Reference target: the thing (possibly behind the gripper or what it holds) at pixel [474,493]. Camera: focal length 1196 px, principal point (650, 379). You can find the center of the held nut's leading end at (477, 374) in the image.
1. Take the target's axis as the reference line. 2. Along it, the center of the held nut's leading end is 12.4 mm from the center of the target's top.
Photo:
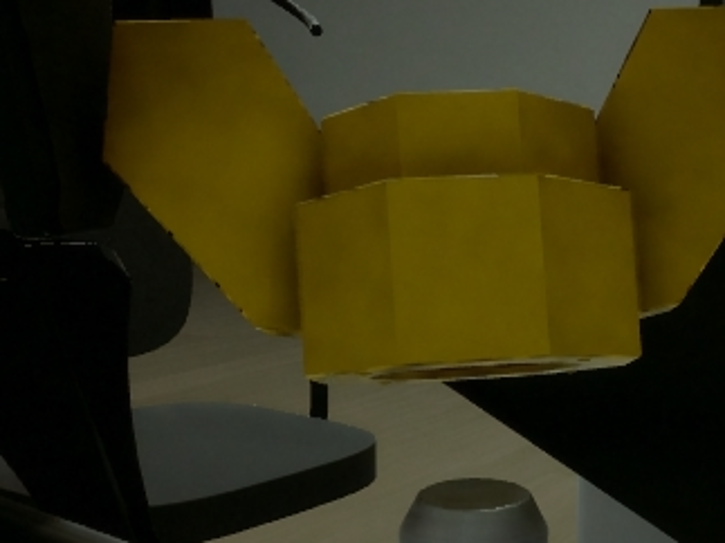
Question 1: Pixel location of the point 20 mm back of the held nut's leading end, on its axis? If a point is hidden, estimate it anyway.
(465, 190)
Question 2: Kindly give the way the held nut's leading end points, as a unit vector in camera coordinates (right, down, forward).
[0.07, 1.00, -0.04]
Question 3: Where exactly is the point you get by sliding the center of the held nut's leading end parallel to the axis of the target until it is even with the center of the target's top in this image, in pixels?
(476, 485)
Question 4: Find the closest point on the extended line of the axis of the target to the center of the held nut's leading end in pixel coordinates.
(475, 379)
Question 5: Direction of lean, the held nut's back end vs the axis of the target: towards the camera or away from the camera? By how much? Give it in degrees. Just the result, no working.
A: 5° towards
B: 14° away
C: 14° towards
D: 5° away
B
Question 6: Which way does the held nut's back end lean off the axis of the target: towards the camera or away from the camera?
away
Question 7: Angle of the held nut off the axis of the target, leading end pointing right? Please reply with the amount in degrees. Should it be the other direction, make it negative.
4
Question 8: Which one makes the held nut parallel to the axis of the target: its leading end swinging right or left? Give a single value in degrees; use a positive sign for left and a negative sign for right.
4
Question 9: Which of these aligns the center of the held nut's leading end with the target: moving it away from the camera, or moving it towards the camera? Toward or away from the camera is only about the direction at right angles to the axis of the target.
towards
